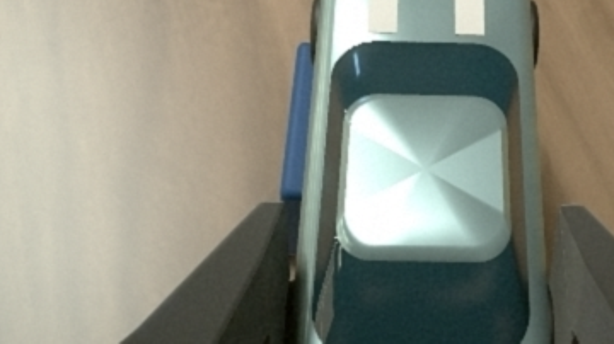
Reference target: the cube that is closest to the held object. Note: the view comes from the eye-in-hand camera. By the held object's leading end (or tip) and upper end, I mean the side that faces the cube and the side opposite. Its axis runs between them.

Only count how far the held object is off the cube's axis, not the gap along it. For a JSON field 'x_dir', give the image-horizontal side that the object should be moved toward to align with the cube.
left

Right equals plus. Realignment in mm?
-8.6 mm

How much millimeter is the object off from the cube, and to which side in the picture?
8.6 mm to the right

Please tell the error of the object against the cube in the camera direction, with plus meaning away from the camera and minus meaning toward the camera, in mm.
-9.6 mm

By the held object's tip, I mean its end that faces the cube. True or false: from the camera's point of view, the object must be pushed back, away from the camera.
True

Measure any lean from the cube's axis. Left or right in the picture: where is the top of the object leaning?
Left

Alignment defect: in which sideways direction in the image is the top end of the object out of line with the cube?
Left

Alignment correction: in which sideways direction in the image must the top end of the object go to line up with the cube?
Right
